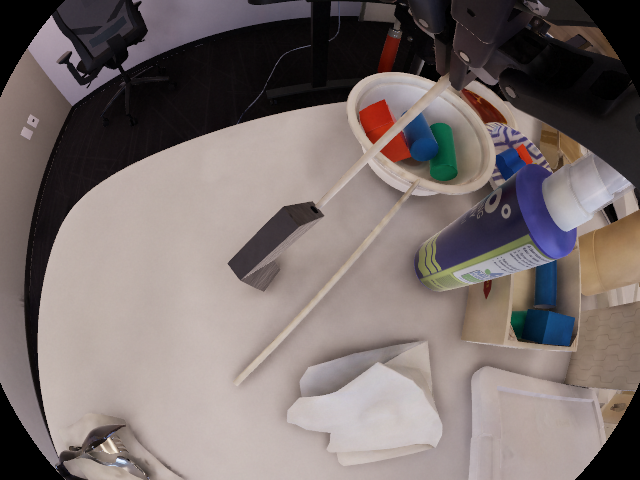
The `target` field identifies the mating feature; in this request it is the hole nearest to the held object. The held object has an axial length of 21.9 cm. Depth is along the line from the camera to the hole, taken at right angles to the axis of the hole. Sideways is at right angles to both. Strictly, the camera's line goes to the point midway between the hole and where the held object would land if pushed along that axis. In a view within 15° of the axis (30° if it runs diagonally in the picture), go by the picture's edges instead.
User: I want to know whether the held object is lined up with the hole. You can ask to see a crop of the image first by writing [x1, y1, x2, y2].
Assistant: [280, 150, 380, 250]
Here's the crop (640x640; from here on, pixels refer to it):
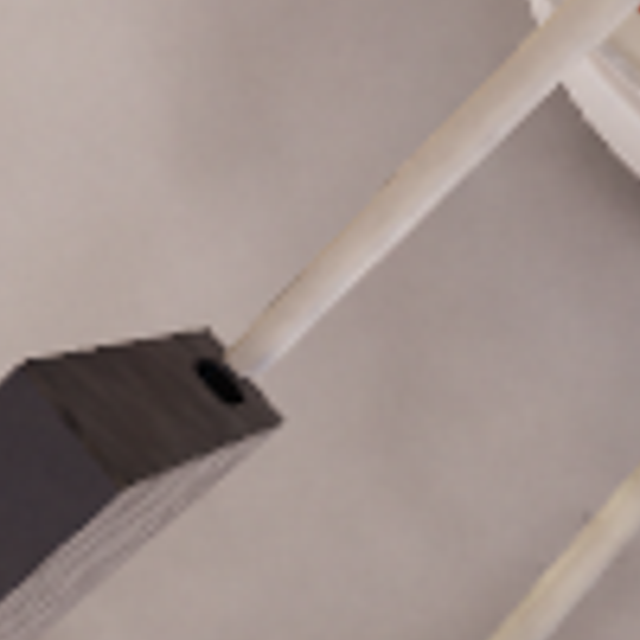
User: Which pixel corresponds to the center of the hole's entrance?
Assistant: (219, 382)
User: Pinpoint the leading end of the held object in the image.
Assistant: (245, 363)
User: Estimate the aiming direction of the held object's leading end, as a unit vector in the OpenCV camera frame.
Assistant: [-0.60, 0.55, 0.57]
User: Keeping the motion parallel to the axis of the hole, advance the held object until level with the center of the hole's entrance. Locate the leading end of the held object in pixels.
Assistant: (220, 385)
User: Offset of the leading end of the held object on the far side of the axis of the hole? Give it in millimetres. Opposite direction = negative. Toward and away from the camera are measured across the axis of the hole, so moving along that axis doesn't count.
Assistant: -0.5
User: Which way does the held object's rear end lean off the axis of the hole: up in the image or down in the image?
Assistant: Up
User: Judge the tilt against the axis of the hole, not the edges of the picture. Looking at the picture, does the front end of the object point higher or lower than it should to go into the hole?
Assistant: lower
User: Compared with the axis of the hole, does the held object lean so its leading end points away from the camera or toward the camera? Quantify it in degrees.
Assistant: Away, 14 degrees
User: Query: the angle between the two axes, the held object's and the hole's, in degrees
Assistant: 14 degrees
